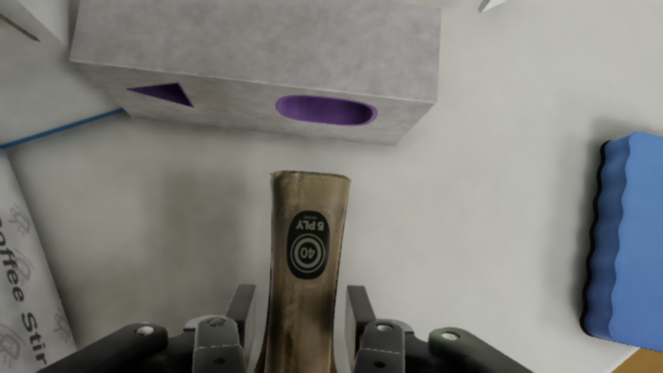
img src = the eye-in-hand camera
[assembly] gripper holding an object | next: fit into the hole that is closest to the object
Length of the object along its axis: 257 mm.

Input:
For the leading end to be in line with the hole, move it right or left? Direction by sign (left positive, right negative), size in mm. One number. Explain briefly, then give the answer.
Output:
Leading end at (310, 175), hole at (326, 111)
Gap along the axis ≈ 28.4 mm
Pushed straight in, it lands at (317, 110)
Its miss has a component of 9.6 px left
Scale that way ≈ 2.34 px/mm
Offset = 9.6 / 2.34 = 4.1 mm
Answer: -4.1
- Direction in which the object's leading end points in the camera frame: [0.08, -0.99, 0.14]
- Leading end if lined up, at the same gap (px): (320, 176)
